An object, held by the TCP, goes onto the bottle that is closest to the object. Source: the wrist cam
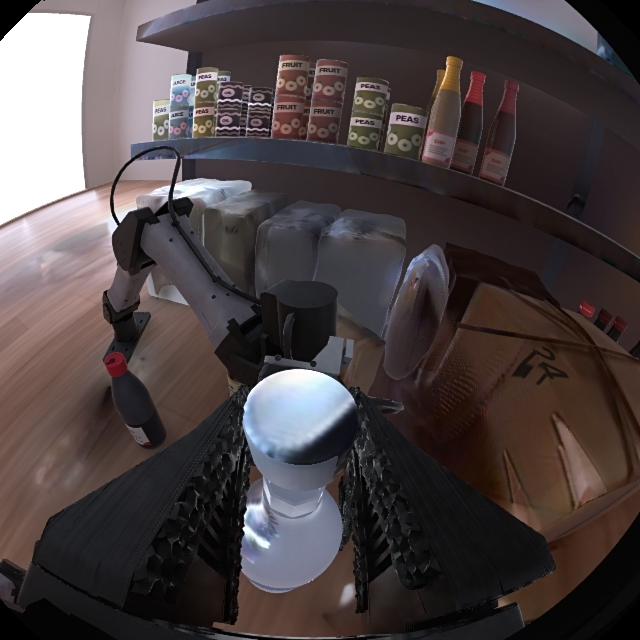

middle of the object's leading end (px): (300, 446)
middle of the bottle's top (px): (295, 475)
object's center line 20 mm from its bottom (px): (299, 415)
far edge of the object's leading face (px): (305, 406)
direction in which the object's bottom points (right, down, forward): [-0.05, 0.79, 0.61]
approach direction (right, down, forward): [-0.12, 0.81, 0.58]
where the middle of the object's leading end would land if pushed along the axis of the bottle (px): (294, 481)
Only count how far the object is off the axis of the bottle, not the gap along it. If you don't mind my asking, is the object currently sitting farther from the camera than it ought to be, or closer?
closer
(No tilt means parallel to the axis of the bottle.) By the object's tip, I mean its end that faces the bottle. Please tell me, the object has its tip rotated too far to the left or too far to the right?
Too far to the right.
